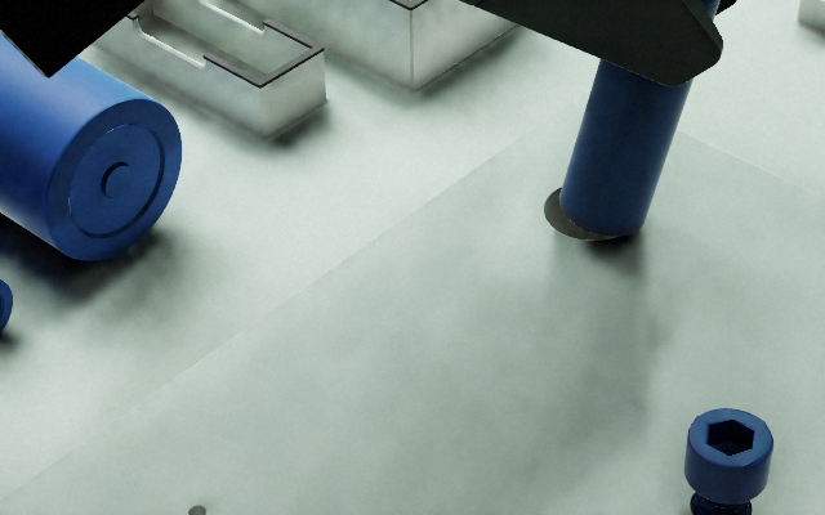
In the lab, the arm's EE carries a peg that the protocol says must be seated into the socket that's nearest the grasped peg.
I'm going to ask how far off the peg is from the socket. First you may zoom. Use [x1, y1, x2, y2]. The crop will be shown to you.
[470, 20, 750, 300]
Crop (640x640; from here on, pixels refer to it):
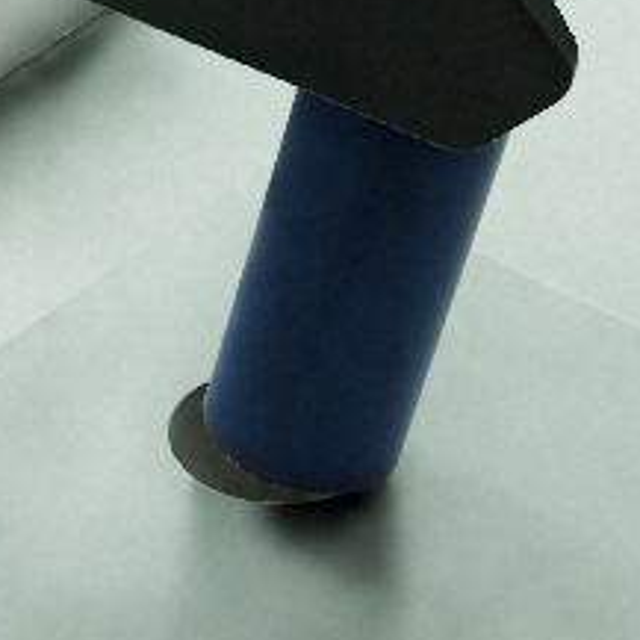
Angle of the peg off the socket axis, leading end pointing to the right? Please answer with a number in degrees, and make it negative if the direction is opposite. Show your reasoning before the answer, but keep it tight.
Leading end at [300, 433]
20 mm back along its center line: [366, 226]
If it were straight, that would be at [314, 222]
The difference has a component of 52.2 px to the right
At about 13.54 px/mm, that's 52.2 / 13.54 = 3.9 mm
Its tail end leans asin(3.9 / 20) = 11° that way, so its leading end points to the left
Answer: -11
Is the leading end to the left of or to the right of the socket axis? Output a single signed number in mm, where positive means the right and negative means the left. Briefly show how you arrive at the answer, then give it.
Leading end at [300, 433], socket at [276, 434]
Gap along the axis ≈ 3.3 mm
Pushed straight in, it lands at [297, 466]
Its miss has a component of 23.8 px to the right
Scale that way ≈ 12.84 px/mm
Offset = 23.8 / 12.84 = 1.9 mm
Answer: 1.9
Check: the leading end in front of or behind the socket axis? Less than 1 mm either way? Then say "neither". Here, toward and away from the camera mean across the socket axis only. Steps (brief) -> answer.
Leading end at [300, 433], socket at [276, 434]
Gap along the axis ≈ 3.3 mm
Pushed straight in, it lands at [297, 466]
Its miss has a component of 31.0 px toward the viewer
Scale that way ≈ 7.97 px/mm
Offset = 31.0 / 7.97 = 3.9 mm
Answer: In front
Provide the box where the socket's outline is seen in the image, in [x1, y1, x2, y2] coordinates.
[168, 369, 383, 501]
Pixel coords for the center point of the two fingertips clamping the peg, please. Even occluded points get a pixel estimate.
[540, 41]
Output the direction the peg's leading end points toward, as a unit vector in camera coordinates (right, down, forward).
[-0.18, 0.75, 0.63]
